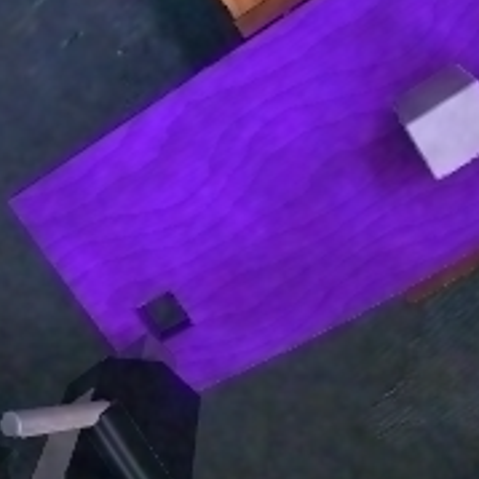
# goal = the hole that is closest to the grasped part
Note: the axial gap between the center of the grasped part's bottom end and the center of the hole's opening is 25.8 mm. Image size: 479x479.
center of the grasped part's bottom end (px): [148, 348]
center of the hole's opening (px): [163, 317]
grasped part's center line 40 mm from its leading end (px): [120, 463]
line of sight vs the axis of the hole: 31.8 degrees
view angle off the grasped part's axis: 33.0 degrees
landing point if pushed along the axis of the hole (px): [171, 297]
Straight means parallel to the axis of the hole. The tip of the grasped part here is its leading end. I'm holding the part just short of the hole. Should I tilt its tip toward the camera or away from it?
Toward the camera.
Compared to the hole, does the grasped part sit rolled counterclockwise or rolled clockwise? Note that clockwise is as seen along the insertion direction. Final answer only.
counterclockwise
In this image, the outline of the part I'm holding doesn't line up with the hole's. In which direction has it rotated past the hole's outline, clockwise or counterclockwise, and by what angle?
Counterclockwise, 9.1°.
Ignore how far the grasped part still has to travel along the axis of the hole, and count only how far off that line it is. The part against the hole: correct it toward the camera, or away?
away
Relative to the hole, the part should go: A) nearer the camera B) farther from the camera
B
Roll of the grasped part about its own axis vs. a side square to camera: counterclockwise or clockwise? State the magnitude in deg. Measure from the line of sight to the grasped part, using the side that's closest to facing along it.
clockwise, 35.1 degrees
